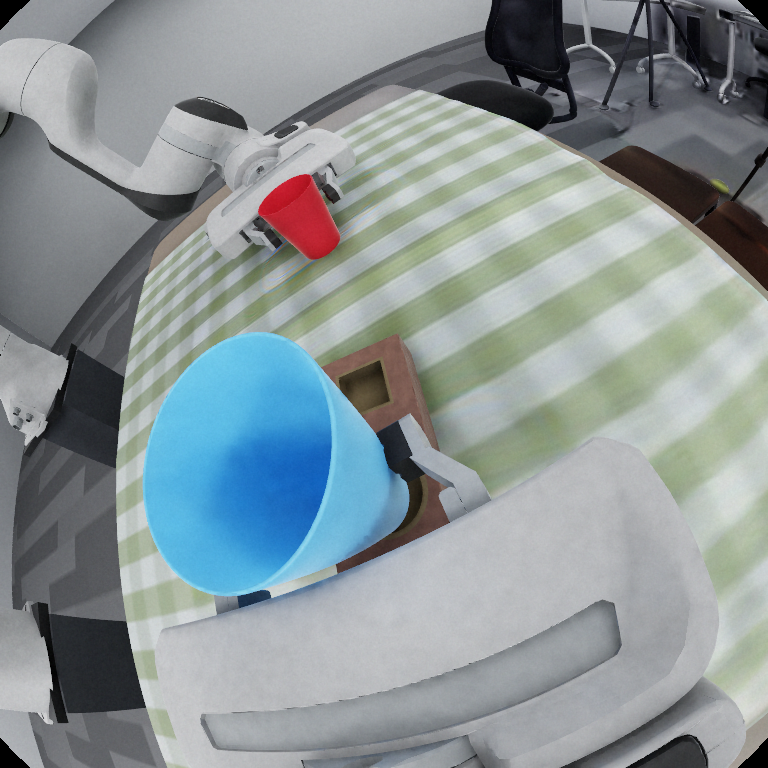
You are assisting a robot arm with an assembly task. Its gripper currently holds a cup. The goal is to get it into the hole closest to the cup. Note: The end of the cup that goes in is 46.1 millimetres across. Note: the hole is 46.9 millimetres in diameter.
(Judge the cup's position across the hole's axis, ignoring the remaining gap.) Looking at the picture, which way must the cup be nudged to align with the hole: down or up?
Up
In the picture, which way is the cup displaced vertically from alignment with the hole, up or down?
Down
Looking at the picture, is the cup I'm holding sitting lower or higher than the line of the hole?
lower
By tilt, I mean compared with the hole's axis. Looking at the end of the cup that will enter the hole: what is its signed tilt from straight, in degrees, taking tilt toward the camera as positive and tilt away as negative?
-4°
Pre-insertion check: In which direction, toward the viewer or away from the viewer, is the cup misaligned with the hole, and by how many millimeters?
Toward the viewer, 3.3 mm
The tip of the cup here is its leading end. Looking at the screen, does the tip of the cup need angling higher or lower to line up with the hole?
Lower
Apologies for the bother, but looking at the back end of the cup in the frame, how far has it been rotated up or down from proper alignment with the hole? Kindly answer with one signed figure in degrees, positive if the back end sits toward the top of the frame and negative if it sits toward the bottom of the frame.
-3°
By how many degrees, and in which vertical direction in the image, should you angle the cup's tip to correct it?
3° down
